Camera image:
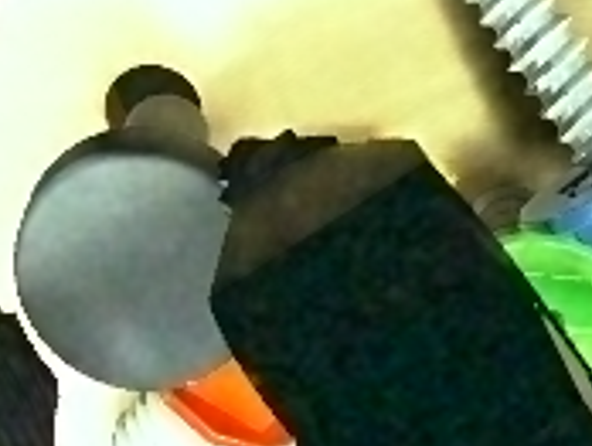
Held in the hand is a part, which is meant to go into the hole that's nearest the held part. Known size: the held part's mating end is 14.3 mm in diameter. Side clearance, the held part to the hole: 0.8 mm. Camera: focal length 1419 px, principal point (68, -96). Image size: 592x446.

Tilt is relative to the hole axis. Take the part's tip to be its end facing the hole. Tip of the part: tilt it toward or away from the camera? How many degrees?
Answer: Toward, 6°

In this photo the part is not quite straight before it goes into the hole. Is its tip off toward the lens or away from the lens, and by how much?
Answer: Away from the lens, 6°

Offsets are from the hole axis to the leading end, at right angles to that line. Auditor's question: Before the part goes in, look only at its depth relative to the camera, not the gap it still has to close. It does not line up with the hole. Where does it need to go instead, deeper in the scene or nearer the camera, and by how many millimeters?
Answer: Nearer the camera, 2.0 mm

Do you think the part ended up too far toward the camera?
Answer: No

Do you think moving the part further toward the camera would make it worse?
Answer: No

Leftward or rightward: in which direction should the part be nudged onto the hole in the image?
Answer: Leftward
